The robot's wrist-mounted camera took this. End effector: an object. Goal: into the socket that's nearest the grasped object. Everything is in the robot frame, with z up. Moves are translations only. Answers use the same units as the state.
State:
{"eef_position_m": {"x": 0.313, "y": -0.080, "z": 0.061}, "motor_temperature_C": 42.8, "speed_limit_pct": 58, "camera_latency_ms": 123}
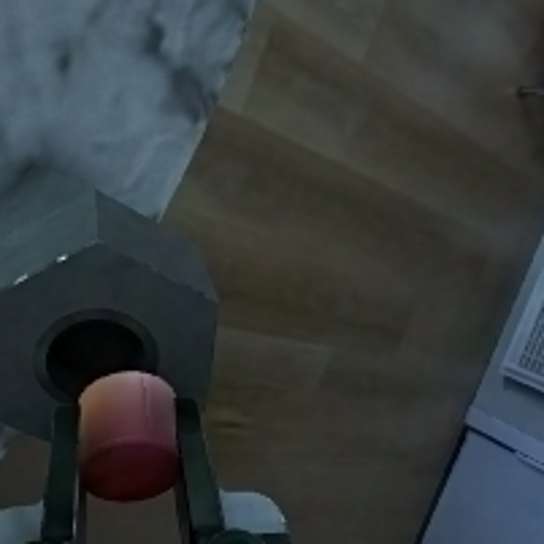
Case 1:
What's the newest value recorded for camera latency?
123 ms
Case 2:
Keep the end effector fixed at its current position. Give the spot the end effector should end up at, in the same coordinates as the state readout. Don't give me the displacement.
{"x": 0.313, "y": -0.080, "z": 0.061}
